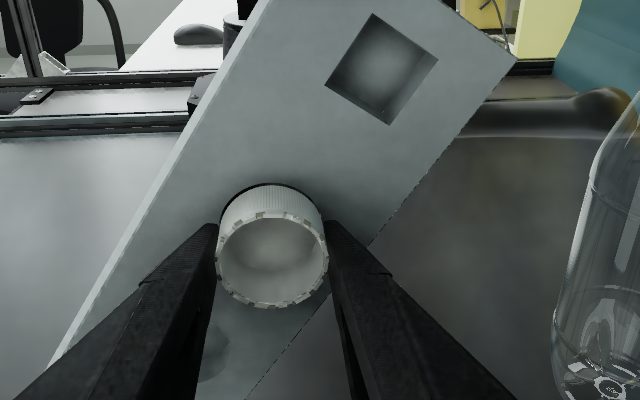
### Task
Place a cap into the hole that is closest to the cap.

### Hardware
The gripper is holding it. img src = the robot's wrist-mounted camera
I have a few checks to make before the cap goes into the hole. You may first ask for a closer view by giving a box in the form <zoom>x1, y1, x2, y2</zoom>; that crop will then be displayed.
<zoom>160, 140, 360, 340</zoom>
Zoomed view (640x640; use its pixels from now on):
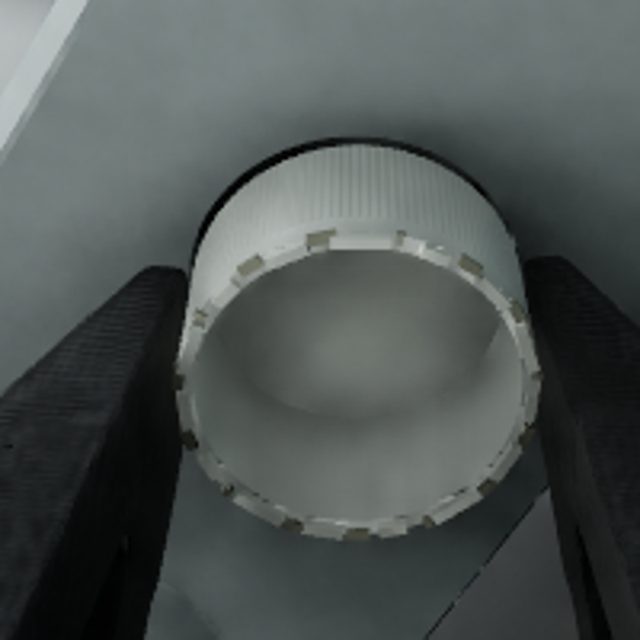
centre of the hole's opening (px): [355, 283]
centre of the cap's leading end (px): [357, 283]
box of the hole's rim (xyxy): [189, 136, 519, 418]
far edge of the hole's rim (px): [357, 418]
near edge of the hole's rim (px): [354, 136]
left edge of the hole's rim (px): [188, 286]
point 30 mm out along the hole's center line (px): [357, 482]
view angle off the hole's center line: 31°
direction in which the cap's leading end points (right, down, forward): [-0.09, -0.46, 0.88]
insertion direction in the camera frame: [-0.08, -0.48, 0.87]
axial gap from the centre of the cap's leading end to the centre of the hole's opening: 3 mm
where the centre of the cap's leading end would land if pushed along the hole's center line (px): [357, 268]

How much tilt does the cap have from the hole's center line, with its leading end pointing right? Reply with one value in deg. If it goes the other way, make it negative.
0

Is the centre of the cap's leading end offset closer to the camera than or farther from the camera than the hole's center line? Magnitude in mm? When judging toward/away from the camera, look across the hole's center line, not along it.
2 mm closer

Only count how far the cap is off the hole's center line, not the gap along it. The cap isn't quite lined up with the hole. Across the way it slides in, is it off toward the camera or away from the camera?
toward
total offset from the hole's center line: 2 mm
